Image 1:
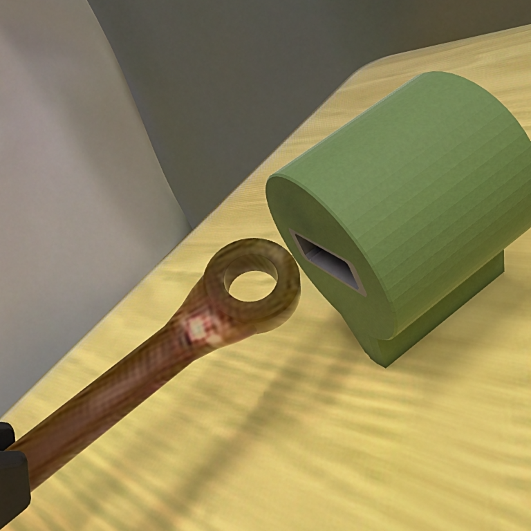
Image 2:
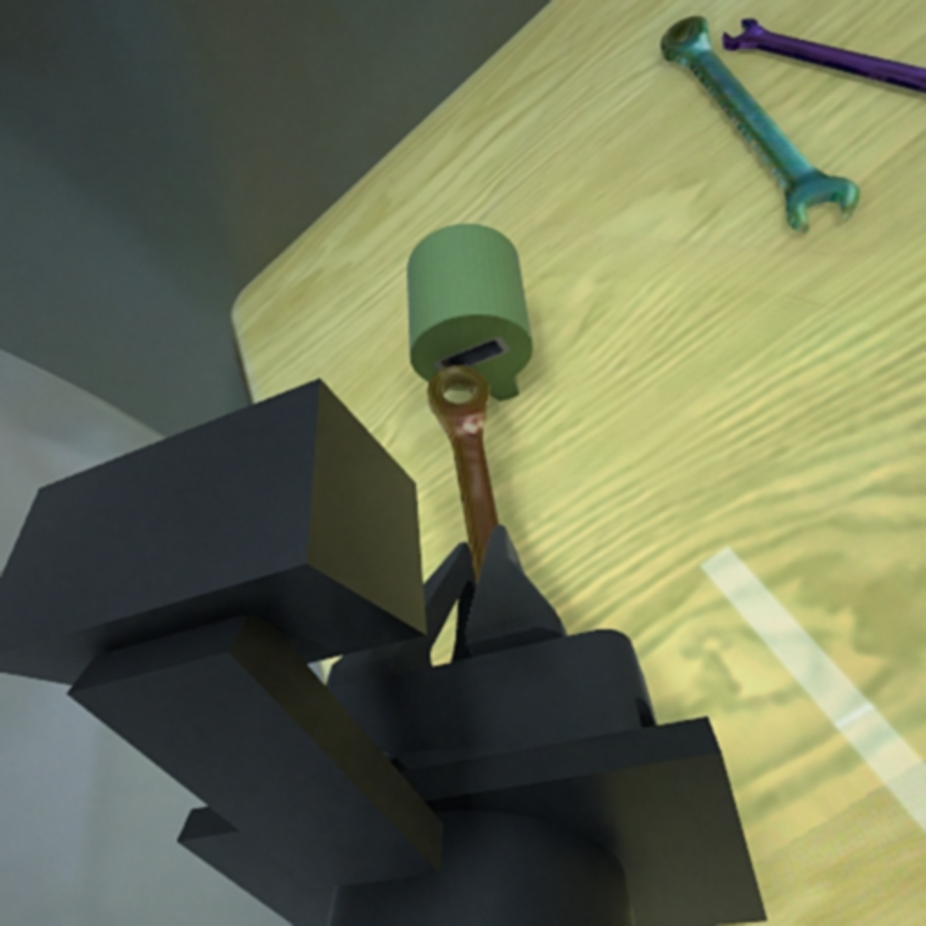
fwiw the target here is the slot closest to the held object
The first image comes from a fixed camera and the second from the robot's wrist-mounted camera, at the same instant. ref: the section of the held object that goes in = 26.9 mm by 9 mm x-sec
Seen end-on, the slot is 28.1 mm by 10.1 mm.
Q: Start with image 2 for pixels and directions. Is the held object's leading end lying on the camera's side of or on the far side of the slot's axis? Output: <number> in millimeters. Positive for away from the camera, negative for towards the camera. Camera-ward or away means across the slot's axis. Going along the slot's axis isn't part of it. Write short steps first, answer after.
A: Image 2: leading end at (454, 371), slot at (471, 356)
Image 1: leading end at (288, 256), slot at (325, 260)
Let g be the gap along the axis, d the offset away from image 2's camera, and s the offset to the right in image 2
s ≈ -8.5 mm
In image 2 it looks 5.6 mm out along the axis: 0.8 g + 0.61 d + 0.01 s = 5.6
In image 1 it looks -7.1 mm across the axis (down is positive): 0.5 d + 0.87 s = -7.1
Solving: g = 6.7 mm, d = 0.6 mm
So: 0.6

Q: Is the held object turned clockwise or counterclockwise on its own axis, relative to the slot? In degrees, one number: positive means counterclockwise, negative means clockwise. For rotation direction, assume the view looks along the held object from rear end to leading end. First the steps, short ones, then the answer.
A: Across its leading end, its midline runs from (440, 372) to (467, 369)
Matched to the slot, that would run from (442, 376) to (465, 365)
So it's rolled about 31° clockwise
So: -31

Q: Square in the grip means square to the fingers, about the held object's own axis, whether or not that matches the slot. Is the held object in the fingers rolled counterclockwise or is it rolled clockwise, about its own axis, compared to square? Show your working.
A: Across its leading end, its midline runs from (440, 372) to (467, 369)
Square in the fingers, that would run from (441, 375) to (466, 366)
So it's rolled about 23° clockwise
So: Clockwise

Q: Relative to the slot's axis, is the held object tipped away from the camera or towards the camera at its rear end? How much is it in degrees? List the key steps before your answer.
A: If it were straight, the held object would be seen about 54° from end-on
It's seen about 51° from end-on
Its rear end leans 54 - 51 = 3° towards the camera, so its leading end points away from the camera
So: 3° towards

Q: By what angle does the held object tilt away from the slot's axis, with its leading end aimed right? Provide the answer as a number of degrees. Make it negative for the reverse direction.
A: -5

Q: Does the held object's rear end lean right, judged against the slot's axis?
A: Yes
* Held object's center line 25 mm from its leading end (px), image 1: (220, 310)
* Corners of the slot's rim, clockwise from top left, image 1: (293, 232), (347, 262), (360, 291), (306, 258)
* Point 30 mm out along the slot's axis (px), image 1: (238, 324)
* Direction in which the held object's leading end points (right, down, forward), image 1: [0.75, -0.59, 0.29]
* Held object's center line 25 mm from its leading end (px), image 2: (462, 416)
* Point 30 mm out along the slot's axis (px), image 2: (477, 413)
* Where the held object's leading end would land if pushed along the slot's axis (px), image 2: (453, 359)
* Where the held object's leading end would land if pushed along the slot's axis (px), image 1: (306, 243)
